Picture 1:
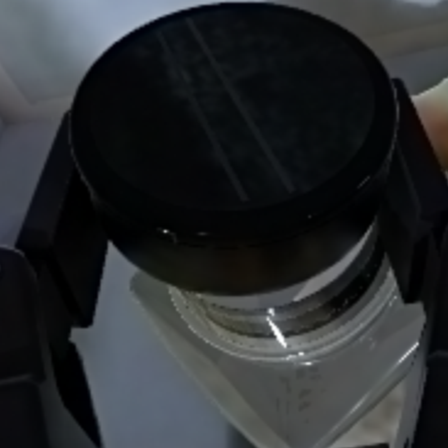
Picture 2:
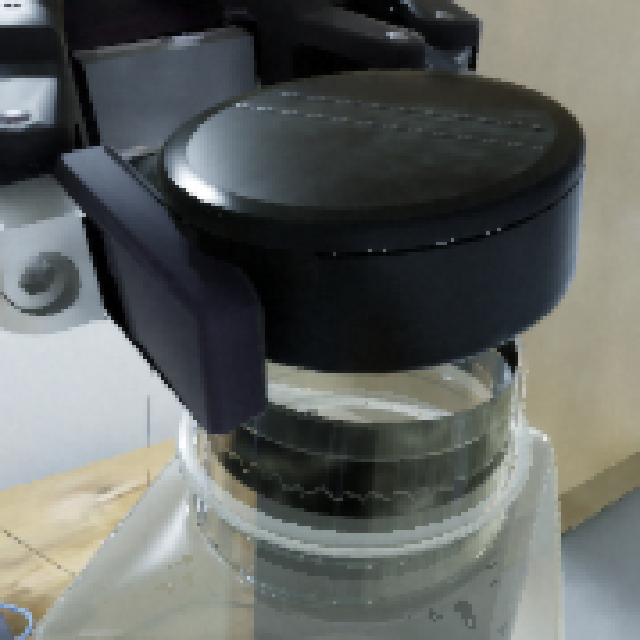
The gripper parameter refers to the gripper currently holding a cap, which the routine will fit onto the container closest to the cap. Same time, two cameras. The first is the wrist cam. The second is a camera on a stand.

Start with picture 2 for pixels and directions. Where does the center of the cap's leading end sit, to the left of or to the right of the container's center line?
right
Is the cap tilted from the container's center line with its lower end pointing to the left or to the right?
right
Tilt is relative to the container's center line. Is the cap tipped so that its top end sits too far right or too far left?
left
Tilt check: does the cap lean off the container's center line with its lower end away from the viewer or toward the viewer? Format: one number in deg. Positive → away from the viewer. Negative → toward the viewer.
10
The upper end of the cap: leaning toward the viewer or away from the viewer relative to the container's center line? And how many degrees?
10 deg toward
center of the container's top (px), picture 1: [263, 206]
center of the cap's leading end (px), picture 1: [237, 167]
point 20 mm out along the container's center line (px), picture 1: [233, 147]
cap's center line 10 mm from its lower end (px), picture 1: [234, 131]
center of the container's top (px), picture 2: [371, 335]
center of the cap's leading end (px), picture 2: [388, 253]
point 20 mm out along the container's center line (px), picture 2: [382, 211]
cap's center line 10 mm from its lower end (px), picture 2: [382, 191]
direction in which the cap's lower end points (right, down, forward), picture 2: [0.01, 0.83, 0.56]
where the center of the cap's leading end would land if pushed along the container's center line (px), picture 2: [380, 335]
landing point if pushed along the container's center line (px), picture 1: [257, 204]
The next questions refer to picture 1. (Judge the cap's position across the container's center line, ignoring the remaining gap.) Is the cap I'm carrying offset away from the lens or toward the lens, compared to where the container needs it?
It's offset away from the lens.
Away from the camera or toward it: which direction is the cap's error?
Away from the camera.
